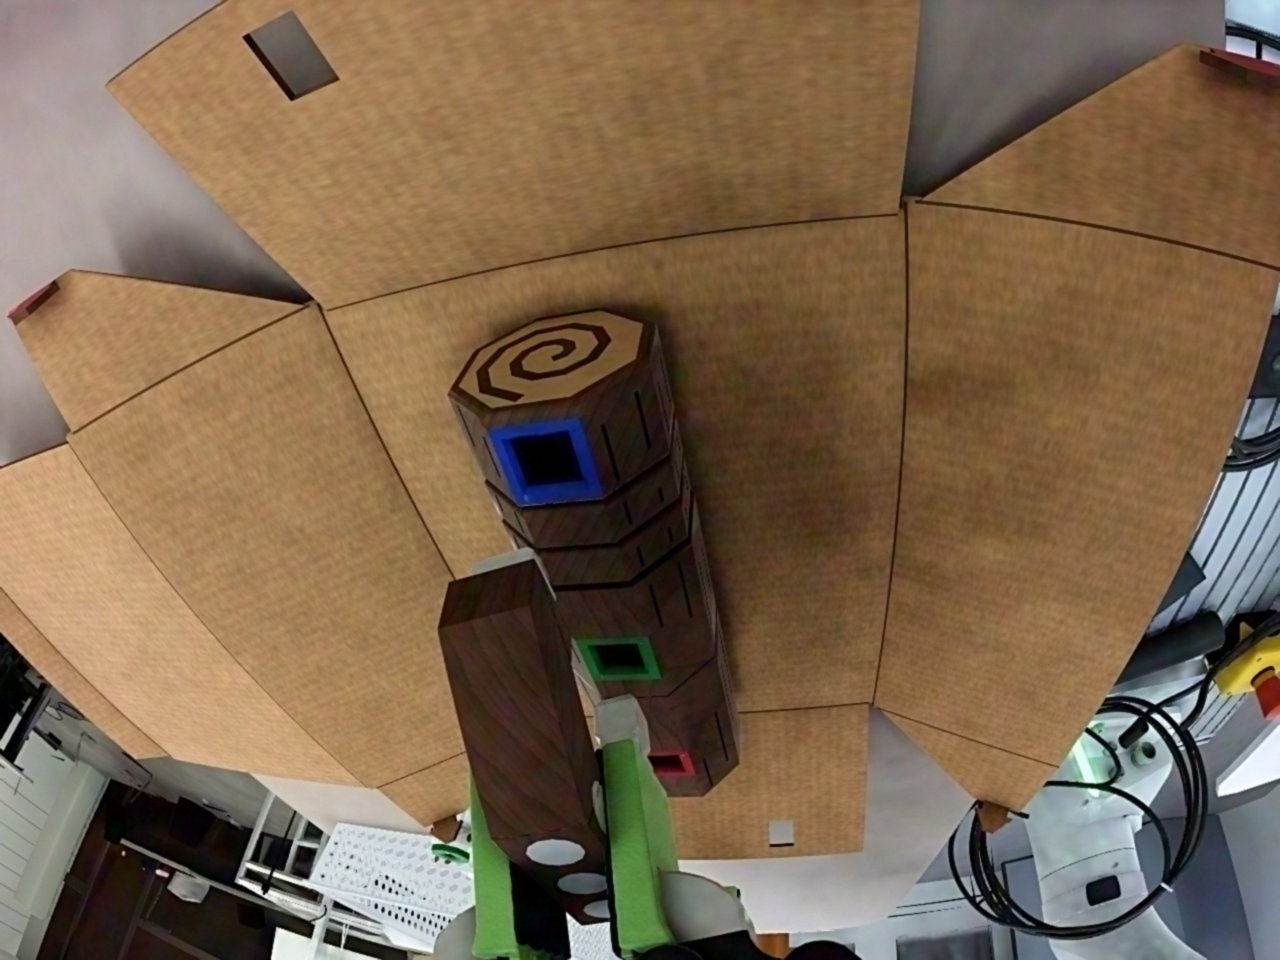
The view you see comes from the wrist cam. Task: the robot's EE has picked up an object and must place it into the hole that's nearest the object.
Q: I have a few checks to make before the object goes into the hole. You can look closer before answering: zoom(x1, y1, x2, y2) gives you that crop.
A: zoom(560, 630, 720, 790)
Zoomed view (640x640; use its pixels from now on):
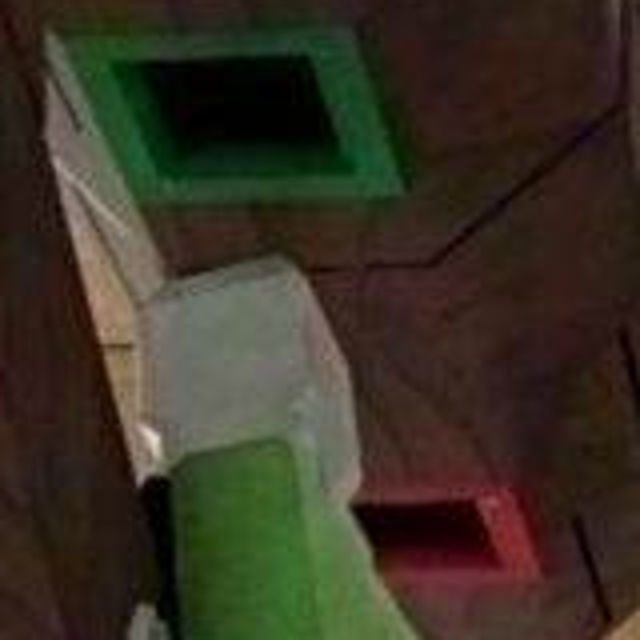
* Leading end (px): [240, 304]
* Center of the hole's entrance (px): [236, 119]
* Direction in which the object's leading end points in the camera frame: [-0.08, -0.49, 0.87]
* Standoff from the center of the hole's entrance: 13 mm
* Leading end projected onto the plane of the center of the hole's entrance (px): [260, 148]
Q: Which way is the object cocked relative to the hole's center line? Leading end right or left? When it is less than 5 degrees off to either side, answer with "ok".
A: Left
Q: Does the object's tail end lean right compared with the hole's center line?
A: Yes
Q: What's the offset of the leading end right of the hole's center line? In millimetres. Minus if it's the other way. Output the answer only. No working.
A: 2
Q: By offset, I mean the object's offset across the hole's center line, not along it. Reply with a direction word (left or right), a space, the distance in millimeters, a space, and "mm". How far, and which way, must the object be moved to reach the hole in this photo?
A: left 2 mm
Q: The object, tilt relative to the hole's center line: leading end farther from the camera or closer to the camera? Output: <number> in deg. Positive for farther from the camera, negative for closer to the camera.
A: 11
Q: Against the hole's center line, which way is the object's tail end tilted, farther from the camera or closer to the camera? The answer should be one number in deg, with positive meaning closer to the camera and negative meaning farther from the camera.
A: 11
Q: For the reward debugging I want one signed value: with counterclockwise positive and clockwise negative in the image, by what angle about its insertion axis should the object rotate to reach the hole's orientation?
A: -5°
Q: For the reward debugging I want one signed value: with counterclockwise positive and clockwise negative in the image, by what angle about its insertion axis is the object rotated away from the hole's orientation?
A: 5°
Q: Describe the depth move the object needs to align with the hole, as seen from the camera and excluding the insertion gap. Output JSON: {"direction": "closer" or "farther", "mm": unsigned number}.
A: {"direction": "closer", "mm": 3}
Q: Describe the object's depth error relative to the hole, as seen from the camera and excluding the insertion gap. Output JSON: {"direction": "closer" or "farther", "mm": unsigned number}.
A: {"direction": "farther", "mm": 3}
